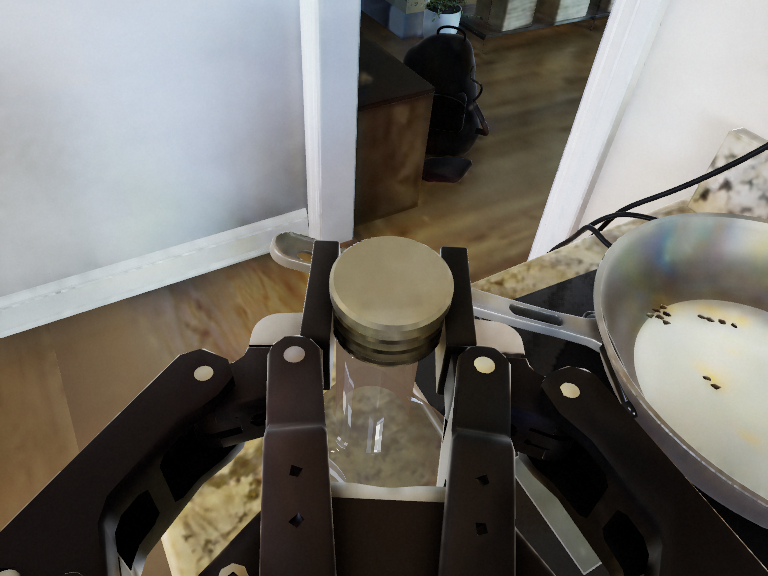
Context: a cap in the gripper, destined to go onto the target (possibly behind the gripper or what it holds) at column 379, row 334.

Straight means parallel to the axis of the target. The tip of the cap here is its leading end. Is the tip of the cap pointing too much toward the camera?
No
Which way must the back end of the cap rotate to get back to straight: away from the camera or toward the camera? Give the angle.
Away from the camera, 5°
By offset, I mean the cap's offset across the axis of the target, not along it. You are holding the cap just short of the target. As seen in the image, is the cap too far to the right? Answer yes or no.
Yes
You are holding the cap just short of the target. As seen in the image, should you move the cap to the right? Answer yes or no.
No
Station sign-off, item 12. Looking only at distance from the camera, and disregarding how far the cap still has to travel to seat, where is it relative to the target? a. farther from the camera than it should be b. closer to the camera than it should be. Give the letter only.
b
